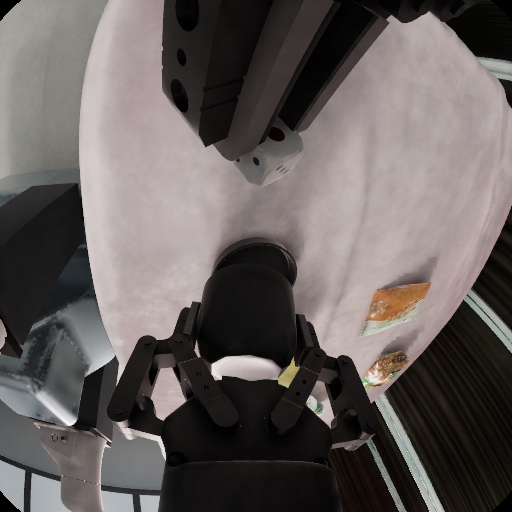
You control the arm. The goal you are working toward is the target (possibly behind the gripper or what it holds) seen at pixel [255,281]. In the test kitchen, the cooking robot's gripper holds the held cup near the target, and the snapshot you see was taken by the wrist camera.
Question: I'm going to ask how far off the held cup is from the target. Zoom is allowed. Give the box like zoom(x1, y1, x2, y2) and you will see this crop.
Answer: zoom(150, 200, 390, 440)
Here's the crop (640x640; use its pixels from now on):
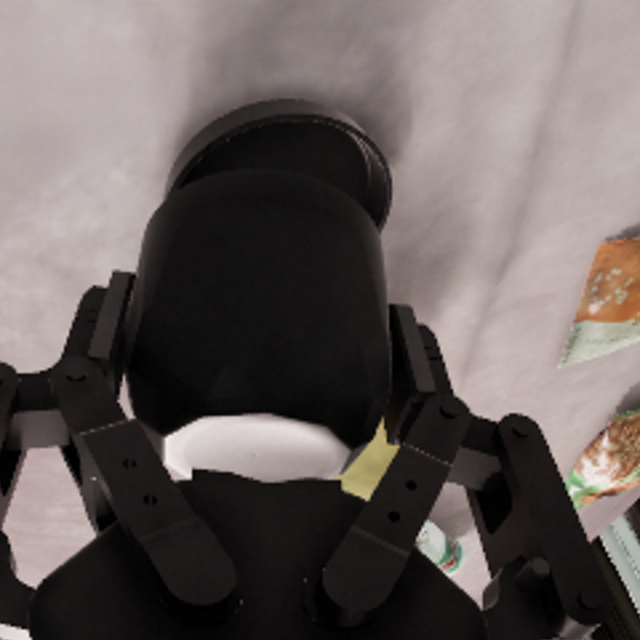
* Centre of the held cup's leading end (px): (261, 263)
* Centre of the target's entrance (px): (281, 217)
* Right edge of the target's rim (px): (386, 181)
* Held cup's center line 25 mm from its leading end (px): (259, 325)
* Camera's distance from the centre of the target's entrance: 22.3 cm
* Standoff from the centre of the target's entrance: 25 mm
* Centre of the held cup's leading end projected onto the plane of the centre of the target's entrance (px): (246, 214)
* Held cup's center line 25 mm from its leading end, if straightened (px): (280, 321)
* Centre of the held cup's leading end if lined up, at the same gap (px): (300, 265)
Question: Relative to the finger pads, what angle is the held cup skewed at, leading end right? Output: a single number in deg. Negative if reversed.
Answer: 0
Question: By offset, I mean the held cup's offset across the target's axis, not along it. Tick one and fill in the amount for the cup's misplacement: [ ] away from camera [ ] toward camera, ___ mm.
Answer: Toward camera, 7 mm
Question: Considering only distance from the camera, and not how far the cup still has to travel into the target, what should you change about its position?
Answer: Move it farther from the camera
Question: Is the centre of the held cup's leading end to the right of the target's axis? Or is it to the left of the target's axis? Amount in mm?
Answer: Left, 11 mm
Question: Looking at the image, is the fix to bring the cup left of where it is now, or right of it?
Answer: The fix is to bring it right.
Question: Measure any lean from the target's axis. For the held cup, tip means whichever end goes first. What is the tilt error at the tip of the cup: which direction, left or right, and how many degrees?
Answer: Right, 14°
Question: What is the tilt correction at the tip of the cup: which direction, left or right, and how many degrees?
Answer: Left, 14°
